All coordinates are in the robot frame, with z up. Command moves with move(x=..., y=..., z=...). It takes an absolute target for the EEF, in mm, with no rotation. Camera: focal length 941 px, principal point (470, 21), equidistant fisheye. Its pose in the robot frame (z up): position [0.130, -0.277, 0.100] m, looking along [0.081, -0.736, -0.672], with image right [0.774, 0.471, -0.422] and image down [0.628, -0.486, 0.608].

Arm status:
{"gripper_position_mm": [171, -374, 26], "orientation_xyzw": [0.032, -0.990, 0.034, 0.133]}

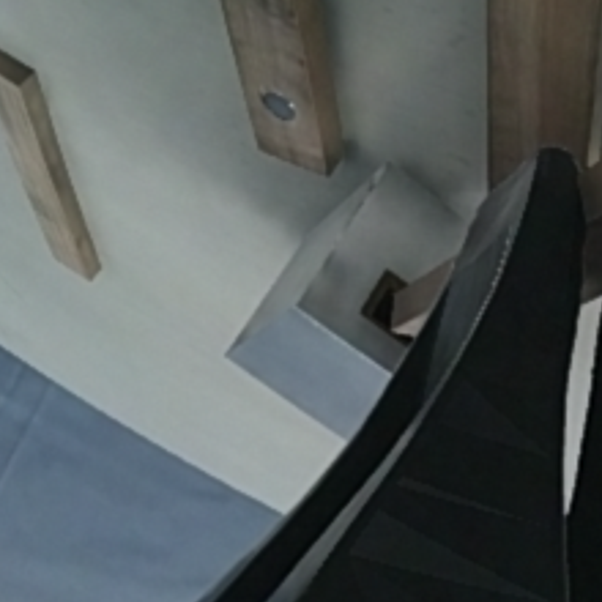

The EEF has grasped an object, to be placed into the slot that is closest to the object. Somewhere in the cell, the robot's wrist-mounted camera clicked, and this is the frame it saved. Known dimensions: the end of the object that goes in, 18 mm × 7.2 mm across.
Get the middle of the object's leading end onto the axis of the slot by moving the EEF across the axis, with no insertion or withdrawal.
move(x=171, y=-374, z=26)
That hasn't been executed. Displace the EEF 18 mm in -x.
move(x=153, y=-374, z=26)
